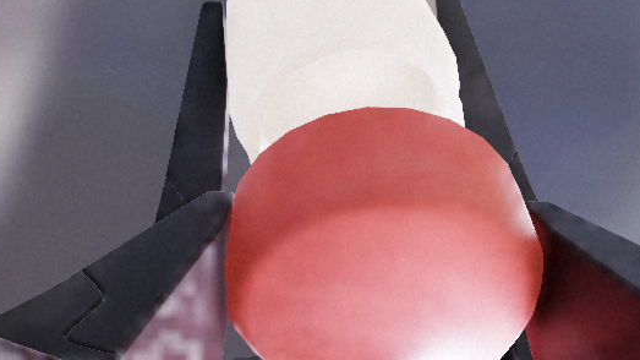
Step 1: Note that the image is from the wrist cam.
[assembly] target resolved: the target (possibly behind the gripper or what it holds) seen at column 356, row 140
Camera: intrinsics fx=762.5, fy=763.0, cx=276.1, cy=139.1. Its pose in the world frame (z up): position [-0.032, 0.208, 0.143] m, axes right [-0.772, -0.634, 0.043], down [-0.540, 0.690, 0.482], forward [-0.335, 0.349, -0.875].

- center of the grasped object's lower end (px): [374, 230]
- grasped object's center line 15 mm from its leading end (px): [382, 307]
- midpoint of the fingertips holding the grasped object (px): [359, 230]
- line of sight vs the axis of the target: 30.1 degrees
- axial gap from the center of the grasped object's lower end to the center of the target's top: 13.8 mm
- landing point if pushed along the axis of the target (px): [360, 180]
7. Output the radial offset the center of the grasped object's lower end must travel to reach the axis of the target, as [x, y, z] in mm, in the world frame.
[5.5, -4.9, 0.0]
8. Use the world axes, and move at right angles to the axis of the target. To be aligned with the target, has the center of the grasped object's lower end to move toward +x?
yes
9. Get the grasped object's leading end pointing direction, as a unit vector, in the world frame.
[0.00, -0.11, -0.99]
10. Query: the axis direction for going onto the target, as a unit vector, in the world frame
[0.00, 0.00, -1.00]
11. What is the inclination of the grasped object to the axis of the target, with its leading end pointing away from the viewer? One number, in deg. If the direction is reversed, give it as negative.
-3.6
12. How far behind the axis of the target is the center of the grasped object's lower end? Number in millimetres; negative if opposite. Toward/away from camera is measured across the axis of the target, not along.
7.3
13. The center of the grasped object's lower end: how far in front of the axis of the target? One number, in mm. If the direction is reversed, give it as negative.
-7.3
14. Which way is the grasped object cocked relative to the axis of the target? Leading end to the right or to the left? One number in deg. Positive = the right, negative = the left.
5.5
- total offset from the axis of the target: 7.4 mm
